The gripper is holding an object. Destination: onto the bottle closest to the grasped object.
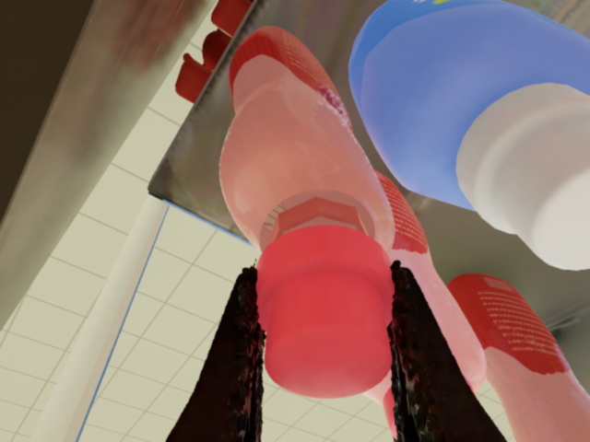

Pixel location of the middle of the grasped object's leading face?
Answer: (323, 278)

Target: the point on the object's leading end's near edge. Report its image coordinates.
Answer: (313, 225)

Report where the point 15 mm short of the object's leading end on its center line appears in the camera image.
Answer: (325, 323)

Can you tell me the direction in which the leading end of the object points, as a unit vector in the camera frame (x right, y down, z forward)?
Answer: [0.01, -0.61, 0.79]

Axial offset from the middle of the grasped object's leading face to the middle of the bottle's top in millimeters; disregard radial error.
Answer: 8.9 mm

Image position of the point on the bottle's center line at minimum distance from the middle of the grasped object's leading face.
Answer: (324, 278)

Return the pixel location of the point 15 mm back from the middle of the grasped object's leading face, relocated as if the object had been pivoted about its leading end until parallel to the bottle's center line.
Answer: (331, 320)

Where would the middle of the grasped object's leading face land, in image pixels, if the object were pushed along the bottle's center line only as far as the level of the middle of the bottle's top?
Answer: (319, 257)

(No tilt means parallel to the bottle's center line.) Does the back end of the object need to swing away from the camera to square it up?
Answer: No

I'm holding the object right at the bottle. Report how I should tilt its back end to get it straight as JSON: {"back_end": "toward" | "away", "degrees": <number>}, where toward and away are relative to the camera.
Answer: {"back_end": "toward", "degrees": 3.2}

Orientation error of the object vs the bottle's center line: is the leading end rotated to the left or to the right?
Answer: right

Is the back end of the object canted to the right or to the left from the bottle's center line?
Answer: left

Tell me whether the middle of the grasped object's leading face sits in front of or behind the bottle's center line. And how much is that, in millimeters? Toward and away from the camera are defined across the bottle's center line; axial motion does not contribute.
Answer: 0.1 mm behind
